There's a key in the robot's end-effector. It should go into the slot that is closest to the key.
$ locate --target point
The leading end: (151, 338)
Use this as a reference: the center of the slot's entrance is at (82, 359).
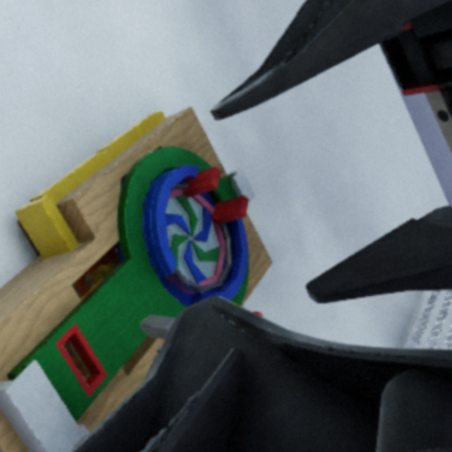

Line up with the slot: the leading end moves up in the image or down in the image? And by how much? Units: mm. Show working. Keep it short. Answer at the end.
Leading end at (151, 338), slot at (82, 359)
Gap along the axis ≈ 31.5 mm
Pushed straight in, it lands at (86, 346)
Its miss has a component of 12.3 px up in the image
Scale that way ≈ 2.9 px/mm
Offset = 12.3 / 2.9 = 4.2 mm
Answer: Down, 4.2 mm

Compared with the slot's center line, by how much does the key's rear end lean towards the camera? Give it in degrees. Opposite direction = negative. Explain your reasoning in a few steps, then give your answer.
Leading end at (151, 338)
10 mm back along its center line: (170, 341)
If it were straight, that would be at (175, 334)
The difference has a component of 5.3 px towards the camera
At about 2.15 px/mm, that's 5.3 / 2.15 = 2.5 mm
Its rear end leans asin(2.5 / 10) = 14° that way, so its leading end points away from the camera
Answer: 14

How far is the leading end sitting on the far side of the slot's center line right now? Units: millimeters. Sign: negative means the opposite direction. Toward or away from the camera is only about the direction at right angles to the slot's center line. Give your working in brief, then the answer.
Leading end at (151, 338), slot at (82, 359)
Gap along the axis ≈ 31.5 mm
Pushed straight in, it lands at (86, 346)
Its miss has a component of 5.8 px away from the camera
Scale that way ≈ 2.15 px/mm
Offset = 5.8 / 2.15 = 2.7 mm
Answer: 2.7

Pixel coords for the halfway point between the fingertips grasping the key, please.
(262, 337)

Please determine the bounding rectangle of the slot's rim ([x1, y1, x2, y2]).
[63, 333, 99, 385]

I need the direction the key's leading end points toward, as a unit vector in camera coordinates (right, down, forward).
[-0.49, 0.05, 0.87]
